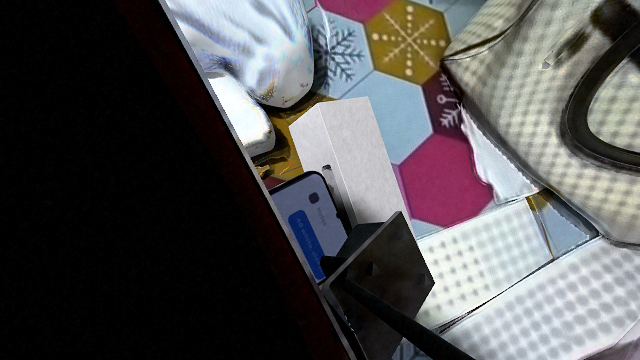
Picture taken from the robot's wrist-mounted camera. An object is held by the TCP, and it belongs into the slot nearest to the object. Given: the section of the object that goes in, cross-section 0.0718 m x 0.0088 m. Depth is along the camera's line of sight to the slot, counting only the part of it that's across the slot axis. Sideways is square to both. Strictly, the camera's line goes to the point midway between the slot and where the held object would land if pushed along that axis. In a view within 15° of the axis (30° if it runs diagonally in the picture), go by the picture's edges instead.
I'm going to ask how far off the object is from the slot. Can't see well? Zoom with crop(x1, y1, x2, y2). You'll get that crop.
crop(240, 100, 430, 290)
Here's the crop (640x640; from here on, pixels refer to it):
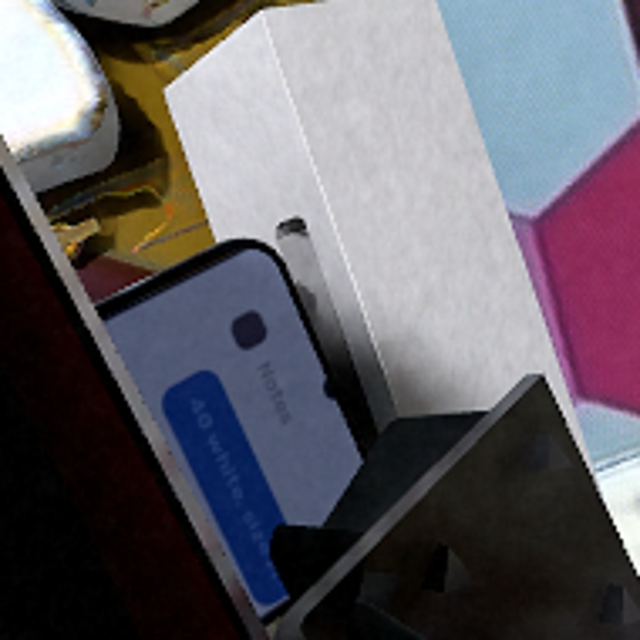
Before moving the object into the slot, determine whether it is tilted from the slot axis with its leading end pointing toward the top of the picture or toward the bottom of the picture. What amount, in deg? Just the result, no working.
3 degrees up
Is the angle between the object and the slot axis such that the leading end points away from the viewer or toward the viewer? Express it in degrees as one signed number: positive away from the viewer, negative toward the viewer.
-15
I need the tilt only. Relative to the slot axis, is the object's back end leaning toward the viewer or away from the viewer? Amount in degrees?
15 degrees away
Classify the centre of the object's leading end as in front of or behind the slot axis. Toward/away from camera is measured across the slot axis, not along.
In front
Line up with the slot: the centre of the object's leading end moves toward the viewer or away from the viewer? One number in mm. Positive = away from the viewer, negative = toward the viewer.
+6.0
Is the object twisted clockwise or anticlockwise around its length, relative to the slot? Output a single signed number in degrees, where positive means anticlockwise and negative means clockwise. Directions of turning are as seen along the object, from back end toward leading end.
-6
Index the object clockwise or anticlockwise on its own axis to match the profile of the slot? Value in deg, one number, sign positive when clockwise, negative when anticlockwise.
-6
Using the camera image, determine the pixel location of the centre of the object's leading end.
x=332, y=381
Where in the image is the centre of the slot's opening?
x=343, y=384
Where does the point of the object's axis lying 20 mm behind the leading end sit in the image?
x=250, y=430
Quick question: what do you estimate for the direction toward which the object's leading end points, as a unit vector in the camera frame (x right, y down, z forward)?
[0.84, -0.43, 0.34]
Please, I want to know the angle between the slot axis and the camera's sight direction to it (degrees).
54
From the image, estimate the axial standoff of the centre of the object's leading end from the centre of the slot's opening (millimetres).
6.3
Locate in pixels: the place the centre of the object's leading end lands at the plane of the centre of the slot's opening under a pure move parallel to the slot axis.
x=354, y=370
